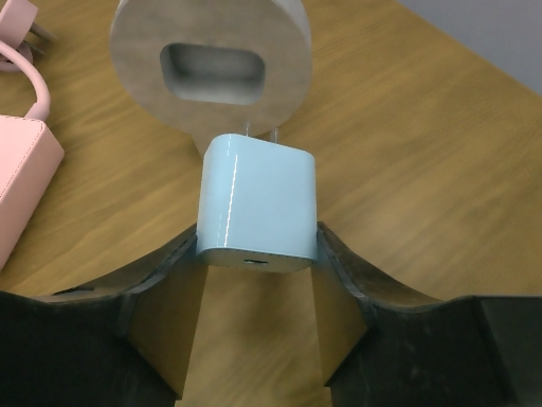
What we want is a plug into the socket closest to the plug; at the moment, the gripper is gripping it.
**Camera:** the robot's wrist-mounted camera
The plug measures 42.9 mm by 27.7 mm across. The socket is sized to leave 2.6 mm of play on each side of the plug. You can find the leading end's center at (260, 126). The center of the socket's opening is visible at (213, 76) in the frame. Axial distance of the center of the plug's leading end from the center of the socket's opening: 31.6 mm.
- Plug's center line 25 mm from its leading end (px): (258, 179)
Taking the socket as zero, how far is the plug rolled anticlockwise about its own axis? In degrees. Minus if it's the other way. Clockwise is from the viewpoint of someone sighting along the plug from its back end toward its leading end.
-18
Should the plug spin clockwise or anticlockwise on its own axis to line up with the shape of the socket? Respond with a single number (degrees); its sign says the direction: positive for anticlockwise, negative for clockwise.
18
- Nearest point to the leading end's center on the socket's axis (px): (206, 127)
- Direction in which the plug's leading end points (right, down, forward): [0.02, -0.92, 0.38]
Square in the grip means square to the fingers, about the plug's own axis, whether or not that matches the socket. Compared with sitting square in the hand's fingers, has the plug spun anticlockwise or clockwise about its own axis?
Clockwise
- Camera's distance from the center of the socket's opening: 18.1 cm
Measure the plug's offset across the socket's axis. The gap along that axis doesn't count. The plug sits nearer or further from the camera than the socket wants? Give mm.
Nearer, 5.1 mm.
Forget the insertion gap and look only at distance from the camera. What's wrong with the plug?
Too close to the camera.
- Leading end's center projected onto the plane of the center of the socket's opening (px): (263, 74)
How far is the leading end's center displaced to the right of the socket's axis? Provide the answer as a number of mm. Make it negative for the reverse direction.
22.8
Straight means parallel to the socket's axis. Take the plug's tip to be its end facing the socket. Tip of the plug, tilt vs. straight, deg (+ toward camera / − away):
7°
